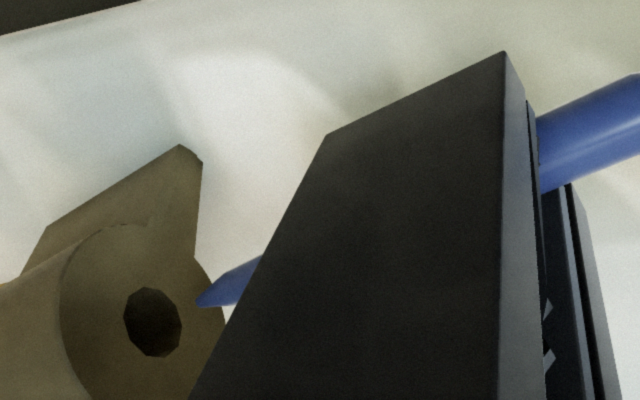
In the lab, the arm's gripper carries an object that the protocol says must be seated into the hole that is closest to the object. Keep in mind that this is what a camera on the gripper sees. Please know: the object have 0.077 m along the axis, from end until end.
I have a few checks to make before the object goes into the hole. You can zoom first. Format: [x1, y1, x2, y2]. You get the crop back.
[80, 210, 270, 400]
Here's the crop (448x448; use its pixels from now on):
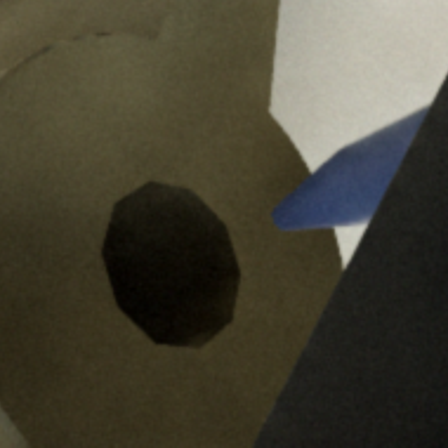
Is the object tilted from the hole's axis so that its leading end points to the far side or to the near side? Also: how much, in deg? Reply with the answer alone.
4 degrees to the near side
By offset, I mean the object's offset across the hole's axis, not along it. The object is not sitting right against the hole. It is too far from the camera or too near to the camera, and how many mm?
Too far from the camera, by 6.0 mm.
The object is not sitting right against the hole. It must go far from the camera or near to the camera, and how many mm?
Near to the camera, by 6.0 mm.
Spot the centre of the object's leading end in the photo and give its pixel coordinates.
(281, 218)
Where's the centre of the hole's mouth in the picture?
(174, 263)
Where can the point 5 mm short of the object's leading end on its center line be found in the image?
(333, 195)
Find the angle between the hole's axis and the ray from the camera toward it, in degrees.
44
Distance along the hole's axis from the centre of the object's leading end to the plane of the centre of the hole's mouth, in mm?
5.5 mm
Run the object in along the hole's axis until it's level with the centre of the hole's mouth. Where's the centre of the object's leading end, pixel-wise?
(230, 240)
